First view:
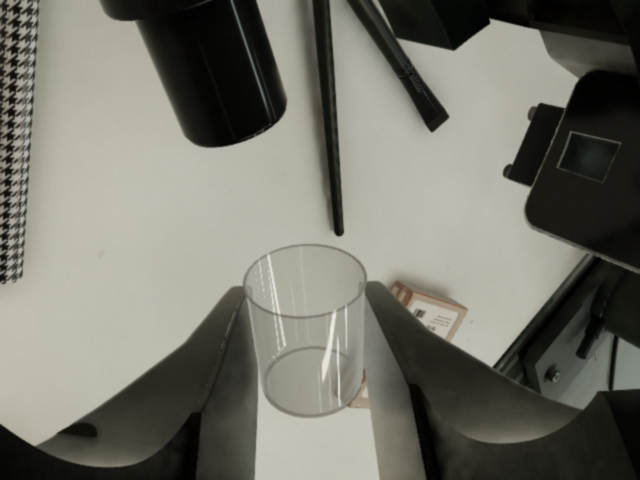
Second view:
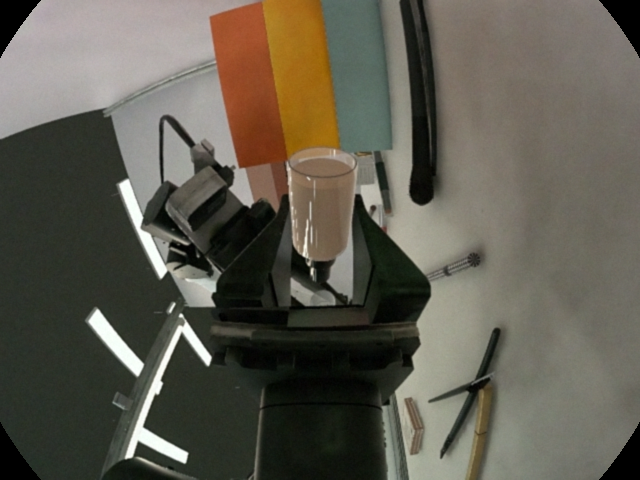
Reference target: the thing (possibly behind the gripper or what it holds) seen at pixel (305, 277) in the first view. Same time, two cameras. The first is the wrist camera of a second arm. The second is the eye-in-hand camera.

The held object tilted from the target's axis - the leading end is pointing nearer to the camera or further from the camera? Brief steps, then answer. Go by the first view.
Leading end at (237, 121)
10 mm back along its center line: (214, 59)
If it were straight, that would be at (230, 55)
The difference has a component of 1.0 px nearer to the camera
At about 2.33 px/mm, that's 1.0 / 2.33 = 0.4 mm
Its back end leans asin(0.4 / 10) = 2° that way, so its leading end points further from the camera
Final answer: Further
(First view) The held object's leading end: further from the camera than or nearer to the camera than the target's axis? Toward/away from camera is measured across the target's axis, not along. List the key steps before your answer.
The first view: leading end at (237, 121), target at (305, 277)
The second view: leading end at (320, 275), target at (322, 301)
Let g be the gap along the axis, d the offset away from the first view's camera, and s the offset to the right in the first view
s ≈ -8.6 mm
In the first view it looks 23.7 mm out along the axis: 0.81 g + 0.59 d + 0.02 s = 23.7
In the second view it looks 20.9 mm out along the axis: 0.33 g - 0.63 d - 0.7 s = 20.9
Solving: g = 33.8 mm, d = -5.9 mm
Final answer: Nearer
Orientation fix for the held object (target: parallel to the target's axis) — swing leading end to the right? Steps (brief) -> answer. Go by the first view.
Leading end at (237, 121)
10 mm back along its center line: (214, 59)
If it were straight, that would be at (230, 55)
The difference has a component of 15.7 px to the left
At about 7.17 px/mm, that's 15.7 / 7.17 = 2.2 mm
Its back end leans asin(2.2 / 10) = 13° that way, so its leading end points to the right
Final answer: No
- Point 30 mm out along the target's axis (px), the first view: (294, 125)
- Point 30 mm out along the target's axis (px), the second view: (320, 289)
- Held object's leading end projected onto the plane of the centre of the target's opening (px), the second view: (322, 291)
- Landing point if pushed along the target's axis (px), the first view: (258, 301)
